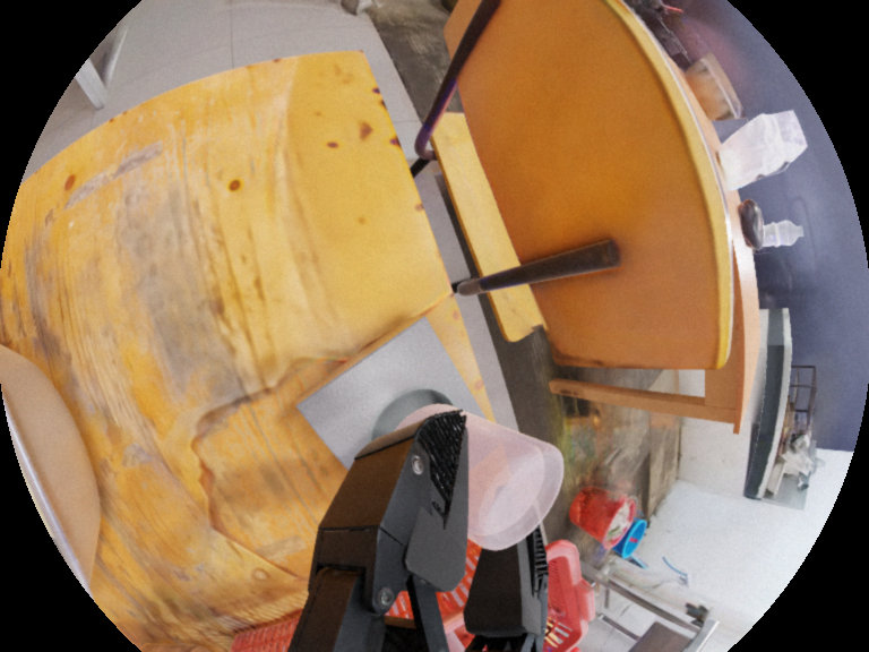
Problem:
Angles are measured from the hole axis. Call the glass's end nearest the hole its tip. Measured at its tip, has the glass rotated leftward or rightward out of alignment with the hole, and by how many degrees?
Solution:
Leftward, 4°

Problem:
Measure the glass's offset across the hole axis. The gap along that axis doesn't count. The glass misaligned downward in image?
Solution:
Yes

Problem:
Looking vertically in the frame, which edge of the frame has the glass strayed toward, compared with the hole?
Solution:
The bottom edge

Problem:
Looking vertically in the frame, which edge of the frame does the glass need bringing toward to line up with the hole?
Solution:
The top edge

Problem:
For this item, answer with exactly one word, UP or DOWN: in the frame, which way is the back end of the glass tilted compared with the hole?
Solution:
UP

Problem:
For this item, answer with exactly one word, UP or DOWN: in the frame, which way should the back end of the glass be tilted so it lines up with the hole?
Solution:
DOWN

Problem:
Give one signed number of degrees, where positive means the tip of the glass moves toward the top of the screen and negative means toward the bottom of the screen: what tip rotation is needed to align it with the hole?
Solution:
3
